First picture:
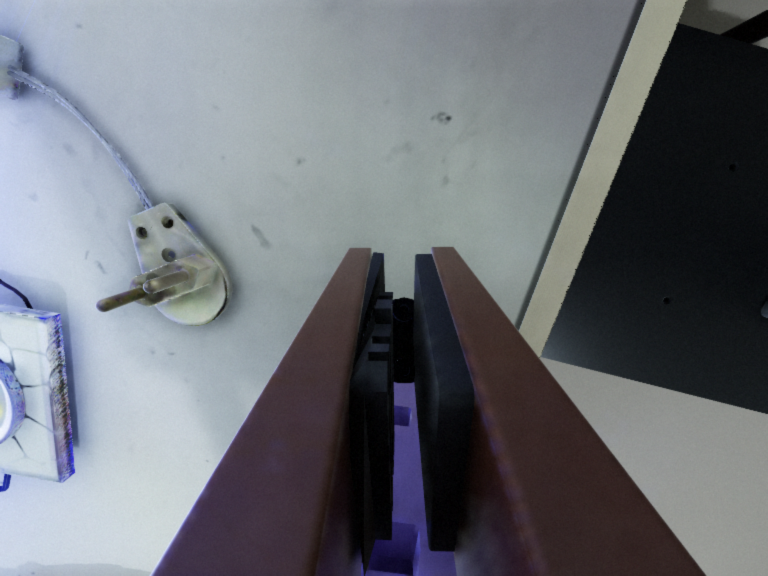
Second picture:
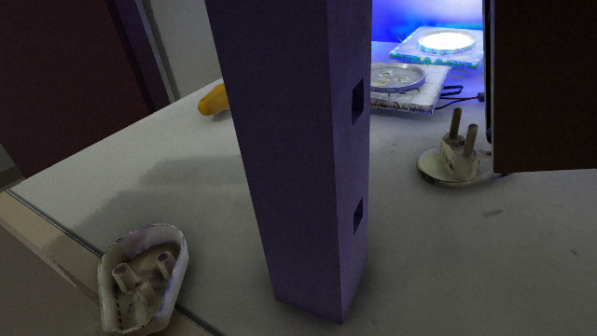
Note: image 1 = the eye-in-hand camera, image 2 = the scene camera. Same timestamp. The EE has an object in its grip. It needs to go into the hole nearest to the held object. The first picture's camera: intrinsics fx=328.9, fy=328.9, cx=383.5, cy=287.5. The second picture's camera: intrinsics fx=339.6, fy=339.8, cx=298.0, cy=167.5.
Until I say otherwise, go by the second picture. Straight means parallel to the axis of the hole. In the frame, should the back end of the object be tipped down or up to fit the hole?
up
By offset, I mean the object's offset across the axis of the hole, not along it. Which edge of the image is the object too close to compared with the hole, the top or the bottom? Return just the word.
bottom
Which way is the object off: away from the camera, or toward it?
away
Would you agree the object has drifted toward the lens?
No
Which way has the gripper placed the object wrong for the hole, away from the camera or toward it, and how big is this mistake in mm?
Away from the camera, 5 mm.
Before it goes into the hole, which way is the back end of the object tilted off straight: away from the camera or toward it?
The back end is tilted 19.2° away from the camera.
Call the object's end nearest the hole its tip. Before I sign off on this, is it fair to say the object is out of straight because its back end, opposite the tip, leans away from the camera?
Yes
